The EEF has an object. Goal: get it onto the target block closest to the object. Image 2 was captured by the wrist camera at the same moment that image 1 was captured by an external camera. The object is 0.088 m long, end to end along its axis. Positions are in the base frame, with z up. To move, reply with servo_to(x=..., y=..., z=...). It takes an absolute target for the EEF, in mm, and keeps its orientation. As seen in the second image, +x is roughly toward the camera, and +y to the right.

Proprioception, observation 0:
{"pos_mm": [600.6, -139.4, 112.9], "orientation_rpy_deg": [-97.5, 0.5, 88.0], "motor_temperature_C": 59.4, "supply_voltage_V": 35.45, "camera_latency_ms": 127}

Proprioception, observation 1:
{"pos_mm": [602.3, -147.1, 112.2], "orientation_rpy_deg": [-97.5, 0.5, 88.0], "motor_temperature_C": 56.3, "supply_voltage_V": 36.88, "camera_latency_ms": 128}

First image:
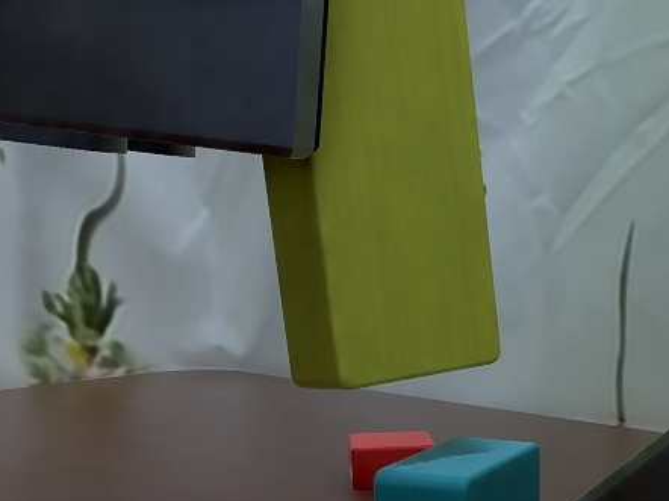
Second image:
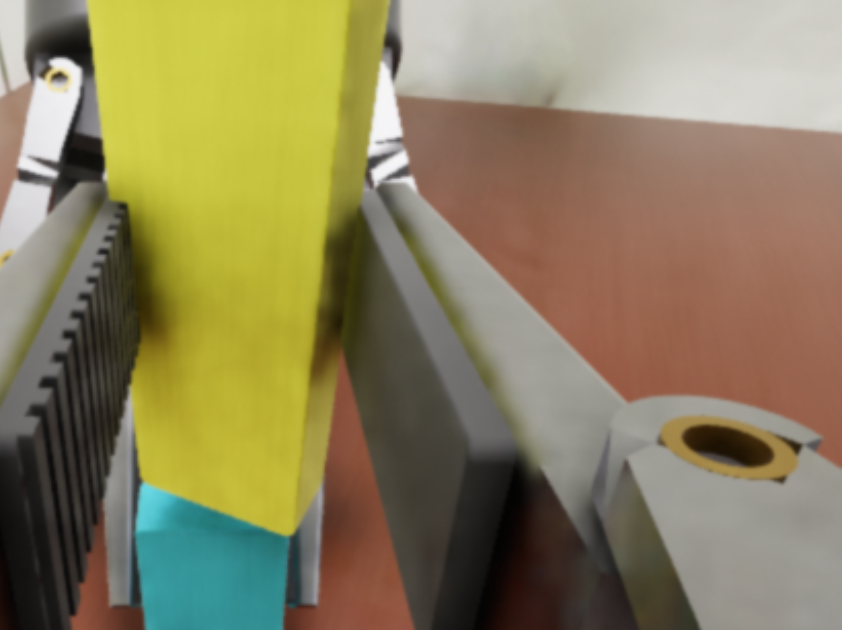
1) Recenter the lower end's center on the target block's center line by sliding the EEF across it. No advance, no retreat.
servo_to(x=594.2, y=-150.5, z=112.2)
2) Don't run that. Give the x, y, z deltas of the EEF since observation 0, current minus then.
[1.7, -7.7, -0.7]
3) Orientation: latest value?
[-97.5, 0.5, 88.0]
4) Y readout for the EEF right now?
-147.1 mm
